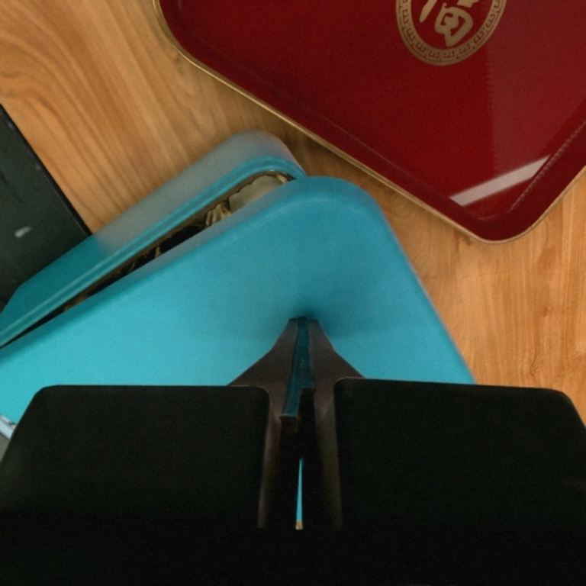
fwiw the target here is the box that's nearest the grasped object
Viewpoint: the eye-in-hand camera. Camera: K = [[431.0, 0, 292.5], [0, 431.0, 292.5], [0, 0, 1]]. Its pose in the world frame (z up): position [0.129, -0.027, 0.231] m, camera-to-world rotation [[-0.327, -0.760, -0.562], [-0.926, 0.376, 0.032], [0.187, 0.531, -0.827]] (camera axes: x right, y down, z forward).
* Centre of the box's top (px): (232, 386)
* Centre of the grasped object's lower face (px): (264, 408)
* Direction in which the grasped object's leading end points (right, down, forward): [0.00, -0.64, 0.76]
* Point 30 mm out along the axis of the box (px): (236, 431)
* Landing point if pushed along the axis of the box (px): (258, 372)
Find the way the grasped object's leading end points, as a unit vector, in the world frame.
[0.06, -0.22, -0.97]
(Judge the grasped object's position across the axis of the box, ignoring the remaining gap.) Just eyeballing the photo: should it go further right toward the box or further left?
It should go further left.
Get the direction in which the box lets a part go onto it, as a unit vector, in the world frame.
[0.00, 0.00, -1.00]
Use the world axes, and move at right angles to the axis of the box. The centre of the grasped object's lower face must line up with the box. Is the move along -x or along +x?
-x
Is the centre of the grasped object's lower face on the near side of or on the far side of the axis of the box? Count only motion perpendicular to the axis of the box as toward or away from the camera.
Near side
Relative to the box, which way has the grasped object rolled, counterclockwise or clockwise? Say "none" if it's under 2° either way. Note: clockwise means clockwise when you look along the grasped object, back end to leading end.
none
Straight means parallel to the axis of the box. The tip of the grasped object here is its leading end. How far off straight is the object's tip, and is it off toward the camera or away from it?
7.1°, toward the camera
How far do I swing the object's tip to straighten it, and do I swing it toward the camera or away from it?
7.1°, away from the camera
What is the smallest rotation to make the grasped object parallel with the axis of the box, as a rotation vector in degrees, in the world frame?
[13, 3, 0]
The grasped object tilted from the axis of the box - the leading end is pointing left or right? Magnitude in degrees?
Right, 11.0°
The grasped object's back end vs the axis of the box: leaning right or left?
Left
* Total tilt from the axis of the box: 13.1°
